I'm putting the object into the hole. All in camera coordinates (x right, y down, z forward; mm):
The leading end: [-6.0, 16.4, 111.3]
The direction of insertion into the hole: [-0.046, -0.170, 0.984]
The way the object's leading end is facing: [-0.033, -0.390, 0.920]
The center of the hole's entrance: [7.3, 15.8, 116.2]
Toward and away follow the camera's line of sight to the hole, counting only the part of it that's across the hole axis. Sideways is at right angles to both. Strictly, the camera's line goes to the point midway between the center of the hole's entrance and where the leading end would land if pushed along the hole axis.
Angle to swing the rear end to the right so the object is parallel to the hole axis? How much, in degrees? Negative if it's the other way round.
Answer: 3
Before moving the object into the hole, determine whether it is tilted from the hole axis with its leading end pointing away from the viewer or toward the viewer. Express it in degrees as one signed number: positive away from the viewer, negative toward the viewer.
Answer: -13
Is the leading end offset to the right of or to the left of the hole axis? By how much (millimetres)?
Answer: Left, 13.3 mm
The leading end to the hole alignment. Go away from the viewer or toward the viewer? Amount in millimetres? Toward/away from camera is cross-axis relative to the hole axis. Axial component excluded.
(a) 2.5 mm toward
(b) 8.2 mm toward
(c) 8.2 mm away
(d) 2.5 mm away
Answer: d
